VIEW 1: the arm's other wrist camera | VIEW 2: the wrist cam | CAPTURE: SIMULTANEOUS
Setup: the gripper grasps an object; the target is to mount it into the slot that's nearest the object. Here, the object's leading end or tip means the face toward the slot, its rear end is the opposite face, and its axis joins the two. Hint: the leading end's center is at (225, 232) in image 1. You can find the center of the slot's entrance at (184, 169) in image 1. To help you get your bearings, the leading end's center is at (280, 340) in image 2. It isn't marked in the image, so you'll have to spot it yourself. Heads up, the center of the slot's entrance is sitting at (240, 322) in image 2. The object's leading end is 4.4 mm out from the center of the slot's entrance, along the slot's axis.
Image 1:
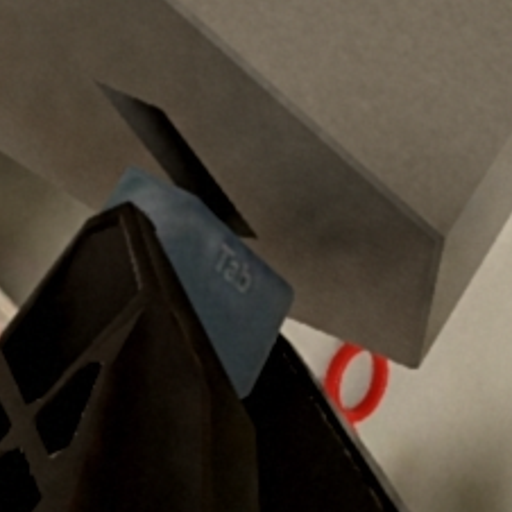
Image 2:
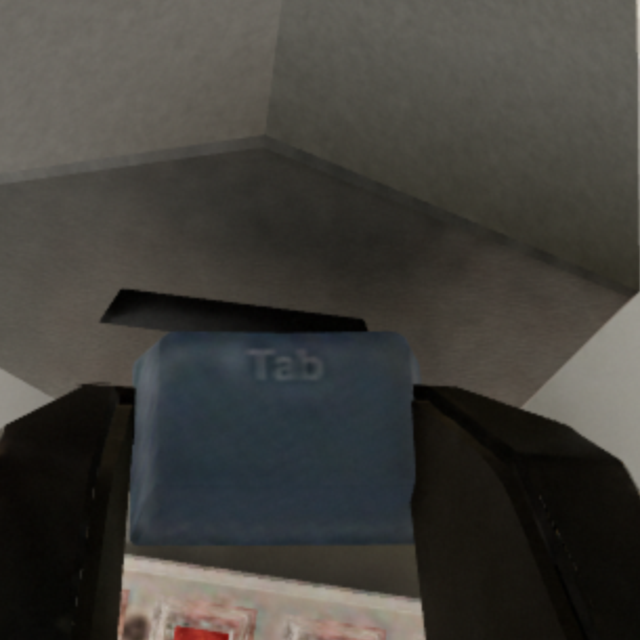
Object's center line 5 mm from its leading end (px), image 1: (204, 269)
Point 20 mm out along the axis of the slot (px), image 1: (80, 297)
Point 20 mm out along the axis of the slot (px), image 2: (215, 518)
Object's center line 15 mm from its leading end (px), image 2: (285, 498)
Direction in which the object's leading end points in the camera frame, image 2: [-0.01, -0.90, 0.43]
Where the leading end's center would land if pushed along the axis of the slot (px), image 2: (285, 296)
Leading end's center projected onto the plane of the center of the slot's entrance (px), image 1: (247, 204)
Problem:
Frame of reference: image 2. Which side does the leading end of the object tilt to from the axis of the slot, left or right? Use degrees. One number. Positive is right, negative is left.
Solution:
-8
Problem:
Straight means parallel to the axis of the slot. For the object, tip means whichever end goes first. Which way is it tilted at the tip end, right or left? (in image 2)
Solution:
left
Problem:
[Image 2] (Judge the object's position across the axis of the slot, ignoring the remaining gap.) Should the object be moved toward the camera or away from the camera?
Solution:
away from the camera
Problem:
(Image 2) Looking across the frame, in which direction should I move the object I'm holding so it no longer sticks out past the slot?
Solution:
To the left.
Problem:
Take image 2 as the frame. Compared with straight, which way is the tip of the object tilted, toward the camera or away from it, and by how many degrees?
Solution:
Away from the camera, 3°
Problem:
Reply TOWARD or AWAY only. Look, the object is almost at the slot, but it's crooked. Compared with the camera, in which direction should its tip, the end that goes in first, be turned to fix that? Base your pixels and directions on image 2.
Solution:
TOWARD
